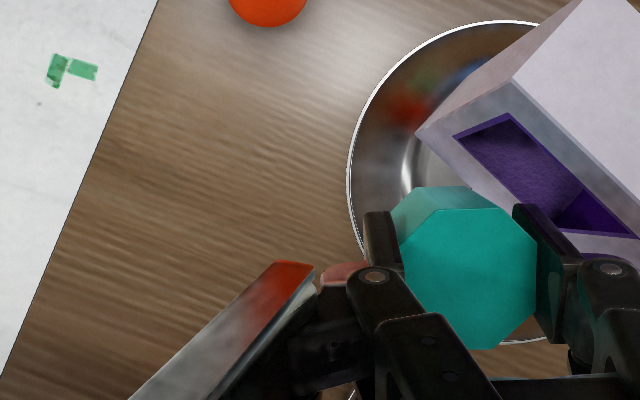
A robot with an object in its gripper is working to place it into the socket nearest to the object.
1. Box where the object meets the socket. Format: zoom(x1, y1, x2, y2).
zoom(290, 10, 640, 360)
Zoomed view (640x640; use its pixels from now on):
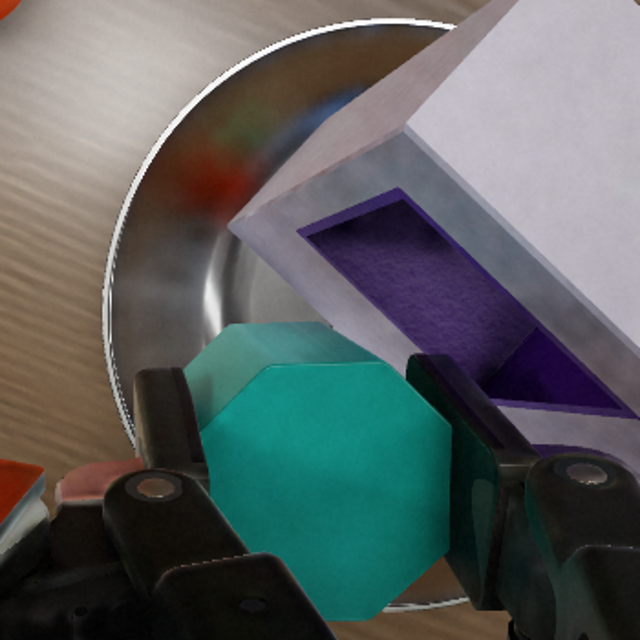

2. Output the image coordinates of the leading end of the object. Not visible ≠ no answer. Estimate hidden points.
[384, 371]

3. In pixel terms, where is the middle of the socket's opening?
[443, 311]

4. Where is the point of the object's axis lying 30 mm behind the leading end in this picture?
[245, 506]

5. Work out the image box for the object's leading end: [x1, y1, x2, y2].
[315, 314, 471, 443]

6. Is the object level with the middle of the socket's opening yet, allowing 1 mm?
No

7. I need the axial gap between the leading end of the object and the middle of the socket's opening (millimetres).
13.1 mm

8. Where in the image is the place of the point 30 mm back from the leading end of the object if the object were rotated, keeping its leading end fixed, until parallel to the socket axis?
[253, 515]

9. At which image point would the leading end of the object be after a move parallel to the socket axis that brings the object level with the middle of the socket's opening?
[441, 309]

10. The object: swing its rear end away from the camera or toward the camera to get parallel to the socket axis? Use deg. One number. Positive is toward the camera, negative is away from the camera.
10

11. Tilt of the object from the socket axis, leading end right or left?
Right

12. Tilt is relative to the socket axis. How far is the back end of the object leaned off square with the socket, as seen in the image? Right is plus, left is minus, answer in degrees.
-4°

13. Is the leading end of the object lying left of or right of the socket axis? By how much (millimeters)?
Left, 0.5 mm

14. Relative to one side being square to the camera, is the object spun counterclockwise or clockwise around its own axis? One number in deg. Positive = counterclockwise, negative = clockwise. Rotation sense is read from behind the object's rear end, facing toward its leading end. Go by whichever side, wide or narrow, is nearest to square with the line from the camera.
-18

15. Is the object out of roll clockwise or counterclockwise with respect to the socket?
Clockwise

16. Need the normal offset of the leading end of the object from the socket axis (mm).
0.5 mm
